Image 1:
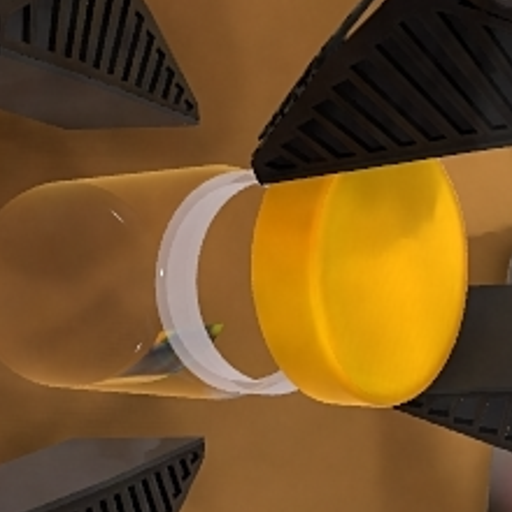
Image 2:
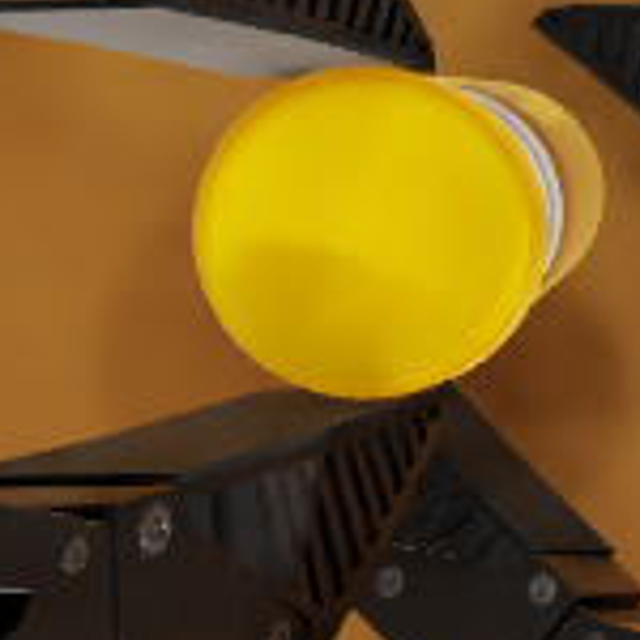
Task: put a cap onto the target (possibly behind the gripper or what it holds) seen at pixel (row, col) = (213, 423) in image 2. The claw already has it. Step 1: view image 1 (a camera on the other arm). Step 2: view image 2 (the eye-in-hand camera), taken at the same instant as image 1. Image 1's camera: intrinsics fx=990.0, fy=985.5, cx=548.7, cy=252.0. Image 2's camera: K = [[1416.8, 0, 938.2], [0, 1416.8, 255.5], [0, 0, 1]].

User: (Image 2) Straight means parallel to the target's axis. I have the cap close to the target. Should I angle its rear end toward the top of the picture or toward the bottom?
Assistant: Bottom
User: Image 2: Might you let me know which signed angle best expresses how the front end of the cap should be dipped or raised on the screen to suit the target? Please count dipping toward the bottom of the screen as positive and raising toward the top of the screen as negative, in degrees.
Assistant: -5°
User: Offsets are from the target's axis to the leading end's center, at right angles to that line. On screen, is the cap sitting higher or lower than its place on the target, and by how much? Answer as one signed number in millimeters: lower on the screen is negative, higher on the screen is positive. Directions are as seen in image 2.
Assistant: -1.6 mm
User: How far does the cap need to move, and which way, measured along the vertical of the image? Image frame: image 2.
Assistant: 1.6 mm toward the top
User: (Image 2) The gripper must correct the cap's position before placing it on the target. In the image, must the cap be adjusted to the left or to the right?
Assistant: To the right
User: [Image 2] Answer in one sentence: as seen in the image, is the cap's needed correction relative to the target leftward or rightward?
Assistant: Its needed correction is rightward.
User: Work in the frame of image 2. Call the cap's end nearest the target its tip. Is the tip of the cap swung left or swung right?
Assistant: It's swung right.
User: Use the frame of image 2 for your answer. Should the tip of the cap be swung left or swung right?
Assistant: It should be swung left.
